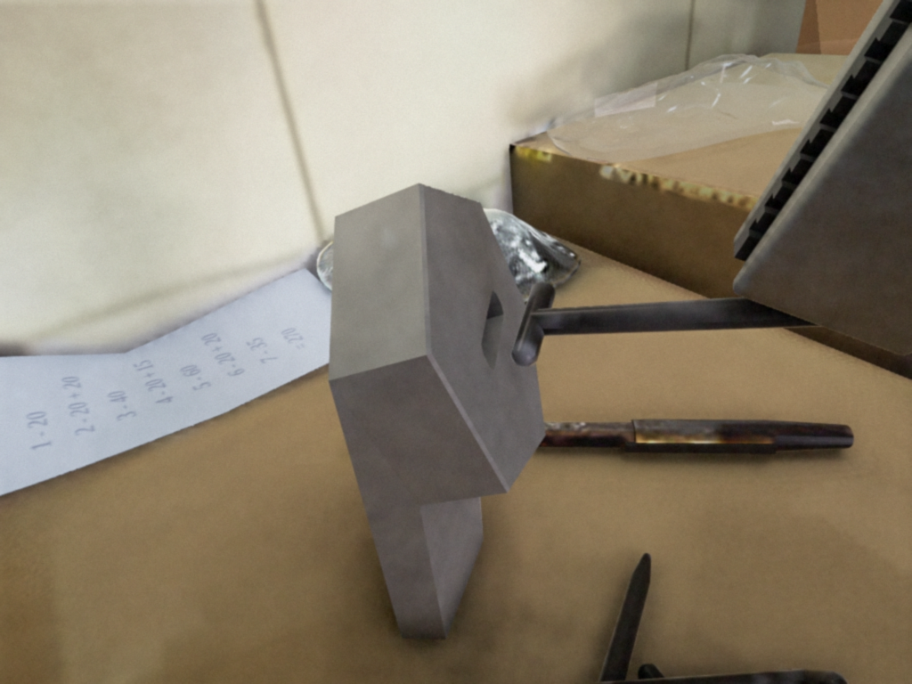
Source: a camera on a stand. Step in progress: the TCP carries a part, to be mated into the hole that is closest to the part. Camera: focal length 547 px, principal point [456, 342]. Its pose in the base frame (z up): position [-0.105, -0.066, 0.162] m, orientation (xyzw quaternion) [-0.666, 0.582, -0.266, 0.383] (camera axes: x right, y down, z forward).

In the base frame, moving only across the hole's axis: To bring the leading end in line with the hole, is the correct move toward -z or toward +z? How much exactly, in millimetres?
1 mm -z
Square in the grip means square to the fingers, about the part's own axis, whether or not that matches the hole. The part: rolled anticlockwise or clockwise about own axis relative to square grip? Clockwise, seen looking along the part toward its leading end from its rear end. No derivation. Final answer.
Anticlockwise
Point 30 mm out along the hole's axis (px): [647, 286]
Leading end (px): [522, 323]
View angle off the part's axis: 68 deg
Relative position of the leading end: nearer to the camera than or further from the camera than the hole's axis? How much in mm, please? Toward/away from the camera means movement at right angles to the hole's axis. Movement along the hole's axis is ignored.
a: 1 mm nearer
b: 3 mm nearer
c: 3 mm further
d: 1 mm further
b
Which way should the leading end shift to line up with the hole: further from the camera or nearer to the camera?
Further
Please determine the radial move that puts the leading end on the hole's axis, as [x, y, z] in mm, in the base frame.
[3.2, -0.4, -1.1]
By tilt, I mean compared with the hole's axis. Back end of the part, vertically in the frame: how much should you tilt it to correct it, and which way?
12°, up
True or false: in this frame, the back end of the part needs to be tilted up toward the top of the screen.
True
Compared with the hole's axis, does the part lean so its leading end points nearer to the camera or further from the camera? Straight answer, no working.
Further
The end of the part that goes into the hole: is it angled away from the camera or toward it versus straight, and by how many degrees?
Away from the camera, 7°
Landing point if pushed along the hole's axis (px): [489, 332]
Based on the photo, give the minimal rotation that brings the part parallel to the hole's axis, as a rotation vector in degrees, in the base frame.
[-6, 4, 11]
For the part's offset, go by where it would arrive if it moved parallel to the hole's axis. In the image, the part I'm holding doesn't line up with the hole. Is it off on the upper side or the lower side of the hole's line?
lower
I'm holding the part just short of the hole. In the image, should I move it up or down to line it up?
up
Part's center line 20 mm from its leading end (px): [631, 318]
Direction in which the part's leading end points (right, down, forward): [-0.88, 0.03, 0.48]
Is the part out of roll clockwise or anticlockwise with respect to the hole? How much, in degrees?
9 deg anticlockwise
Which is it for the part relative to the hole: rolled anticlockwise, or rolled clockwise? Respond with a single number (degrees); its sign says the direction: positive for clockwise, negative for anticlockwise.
-9
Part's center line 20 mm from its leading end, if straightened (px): [629, 294]
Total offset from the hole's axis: 3 mm
